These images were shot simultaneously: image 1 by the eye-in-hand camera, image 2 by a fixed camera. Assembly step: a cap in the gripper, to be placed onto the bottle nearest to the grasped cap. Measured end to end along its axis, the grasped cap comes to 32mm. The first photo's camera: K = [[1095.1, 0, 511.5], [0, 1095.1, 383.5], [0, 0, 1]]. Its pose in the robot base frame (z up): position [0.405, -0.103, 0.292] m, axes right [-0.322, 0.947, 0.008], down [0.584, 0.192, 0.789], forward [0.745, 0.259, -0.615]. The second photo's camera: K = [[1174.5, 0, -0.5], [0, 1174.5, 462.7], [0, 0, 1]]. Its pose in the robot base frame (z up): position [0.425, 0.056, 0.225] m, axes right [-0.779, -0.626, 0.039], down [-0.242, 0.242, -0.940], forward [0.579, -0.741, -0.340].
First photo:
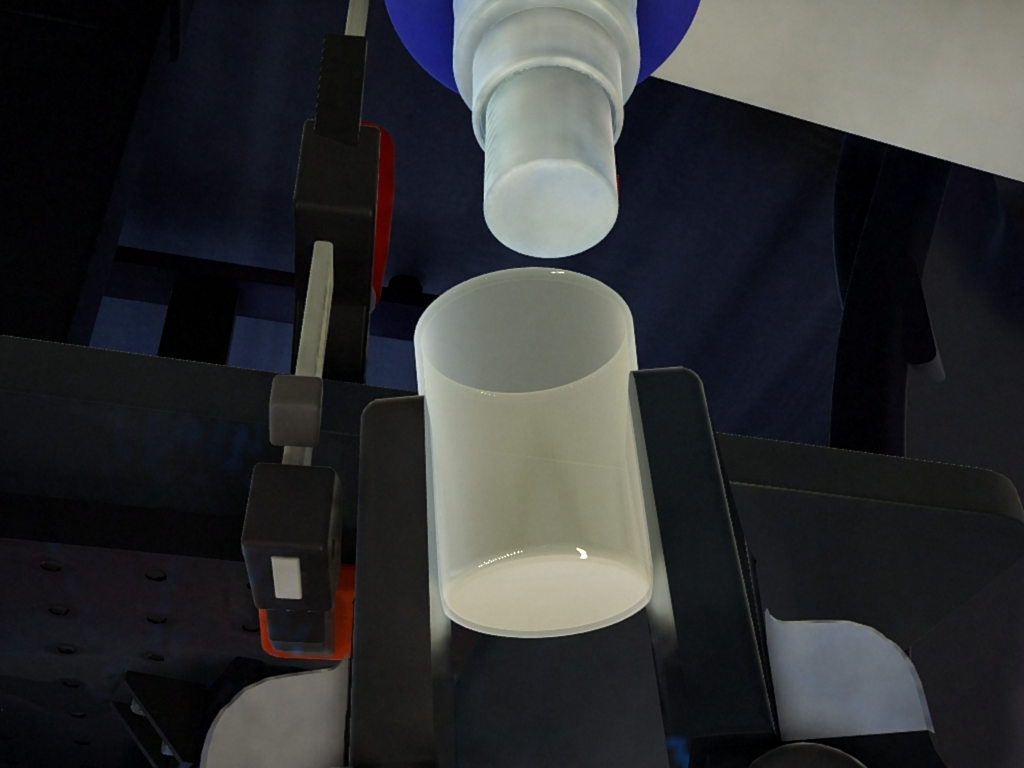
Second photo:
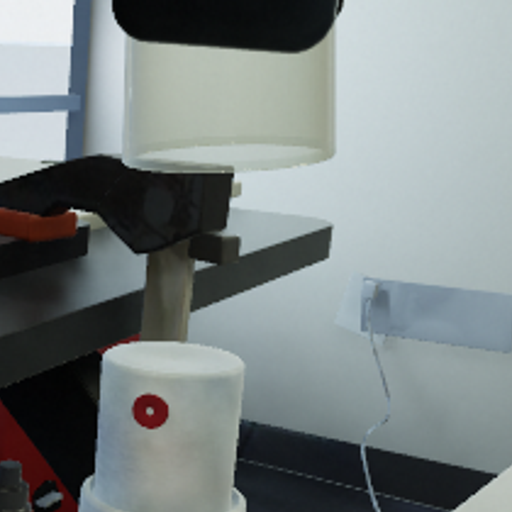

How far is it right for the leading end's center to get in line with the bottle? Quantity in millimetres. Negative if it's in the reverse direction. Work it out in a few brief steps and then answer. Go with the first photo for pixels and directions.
Leading end at (523, 336), bottle at (551, 213)
Gap along the axis ≈ 23.4 mm
Pushed straight on, it lands at (521, 193)
Its miss has a component of 29.4 px left
Scale that way ≈ 7.91 px/mm
Offset = 29.4 / 7.91 = 3.7 mm
Answer: 3.7
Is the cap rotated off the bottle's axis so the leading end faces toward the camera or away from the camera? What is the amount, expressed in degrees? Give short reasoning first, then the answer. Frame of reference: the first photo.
If it were straight, the cap would be seen about 50° from end-on
It's seen about 54° from end-on
Its rear end leans 54 - 50 = 4° away from the camera, so its leading end points toward the camera
Answer: 4 degrees toward
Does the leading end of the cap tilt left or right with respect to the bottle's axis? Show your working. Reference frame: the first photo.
Leading end at (523, 336)
30 mm back along its center line: (547, 586)
If it were straight, that would be at (528, 576)
The difference has a component of 17.9 px right
At about 10.39 px/mm, that's 17.9 / 10.39 = 1.7 mm
Its rear end leans asin(1.7 / 30) = 3° that way, so its leading end points left
Answer: left
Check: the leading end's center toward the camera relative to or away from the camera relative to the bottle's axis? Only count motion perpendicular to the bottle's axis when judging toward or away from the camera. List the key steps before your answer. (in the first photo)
The first photo: leading end at (523, 336), bottle at (551, 213)
The second photo: leading end at (227, 157), bottle at (173, 356)
Let g be the gap along the axis, d the offset away from the first photo's camera, and s the offset to the right in the first photo
s ≈ -3.7 mm
In the first photo it looks 13.5 mm out along the axis: 0.69 g + 0.73 d + 0.01 s = 13.5
In the second photo it looks 23.5 mm out along the axis: 0.97 g + 0.04 d - 0.24 s = 23.5
Solving: g = 23.5 mm, d = -3.6 mm
Answer: toward
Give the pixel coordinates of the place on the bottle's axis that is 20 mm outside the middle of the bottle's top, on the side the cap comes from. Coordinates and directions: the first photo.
(556, 332)
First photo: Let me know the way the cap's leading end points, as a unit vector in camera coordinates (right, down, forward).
[-0.07, -0.83, 0.55]
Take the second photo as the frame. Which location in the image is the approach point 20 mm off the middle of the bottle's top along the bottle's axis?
(189, 188)
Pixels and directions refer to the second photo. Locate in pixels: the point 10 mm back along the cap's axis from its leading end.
(228, 67)
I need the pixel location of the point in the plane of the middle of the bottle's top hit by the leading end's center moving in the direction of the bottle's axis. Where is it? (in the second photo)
(207, 352)
